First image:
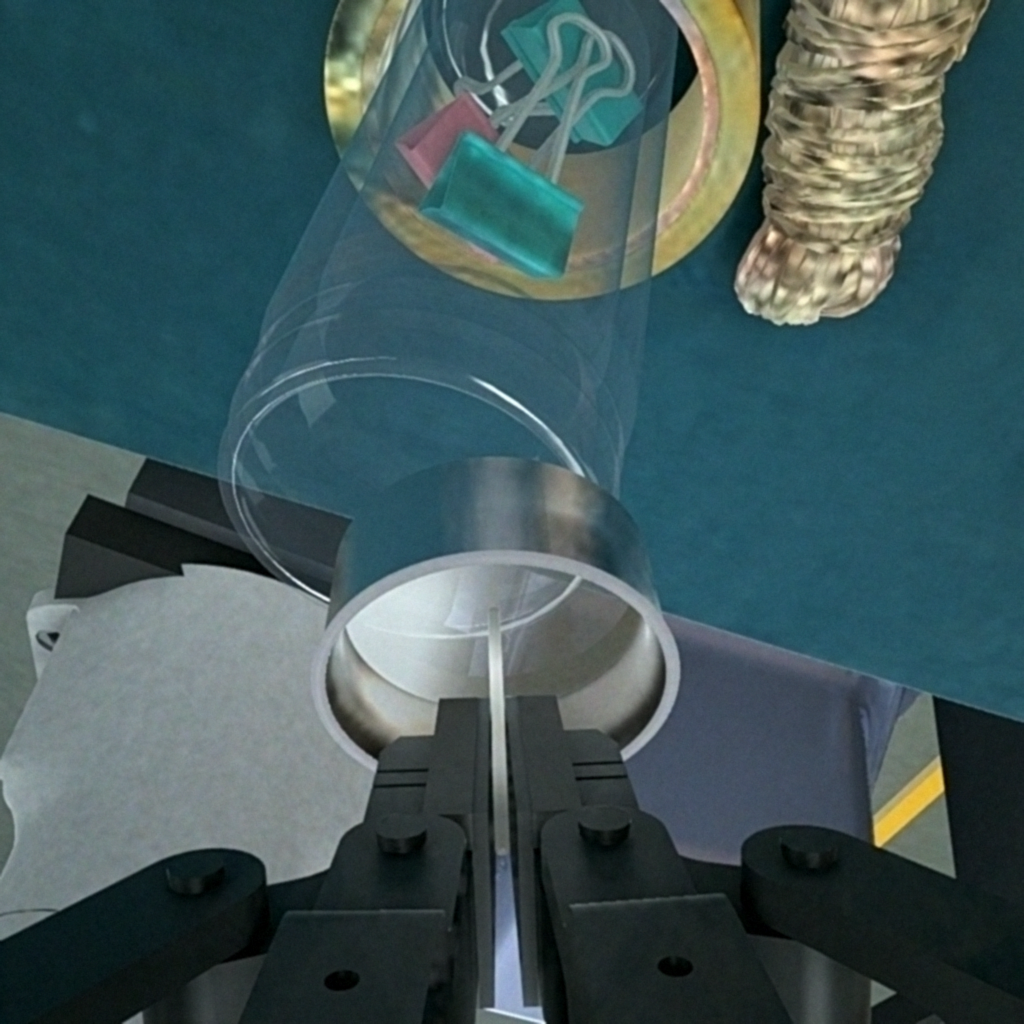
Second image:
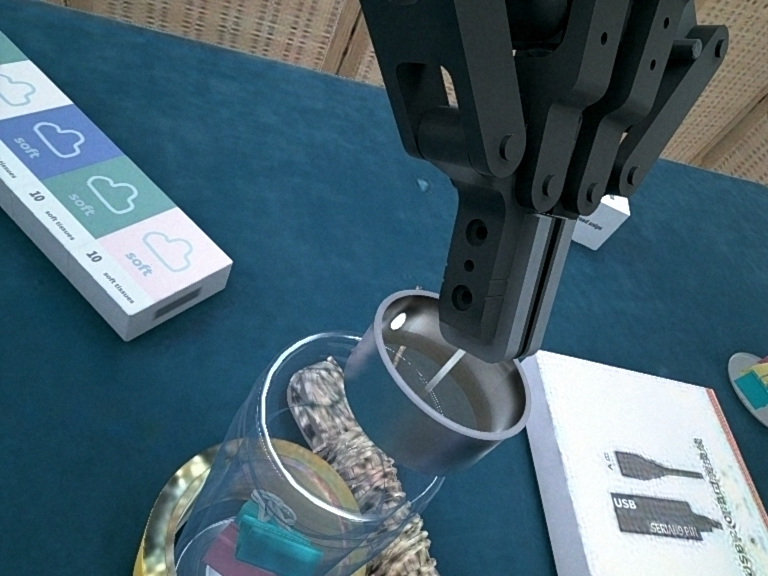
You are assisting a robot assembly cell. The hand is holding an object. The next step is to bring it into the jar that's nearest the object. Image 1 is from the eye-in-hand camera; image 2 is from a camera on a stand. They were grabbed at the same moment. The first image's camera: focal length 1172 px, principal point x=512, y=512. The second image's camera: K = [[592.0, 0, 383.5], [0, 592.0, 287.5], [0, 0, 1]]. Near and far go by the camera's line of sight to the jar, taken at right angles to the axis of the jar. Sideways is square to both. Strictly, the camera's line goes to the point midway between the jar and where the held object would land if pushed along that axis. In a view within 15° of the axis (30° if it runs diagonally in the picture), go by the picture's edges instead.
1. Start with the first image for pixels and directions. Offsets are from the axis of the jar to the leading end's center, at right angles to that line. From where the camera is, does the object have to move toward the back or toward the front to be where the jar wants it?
front
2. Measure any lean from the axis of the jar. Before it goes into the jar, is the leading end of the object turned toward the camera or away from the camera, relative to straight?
away
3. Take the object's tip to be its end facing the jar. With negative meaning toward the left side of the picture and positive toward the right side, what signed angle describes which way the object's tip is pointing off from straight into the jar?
-9°
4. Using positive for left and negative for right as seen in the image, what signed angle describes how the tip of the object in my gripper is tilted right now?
9°
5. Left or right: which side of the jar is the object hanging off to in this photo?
right
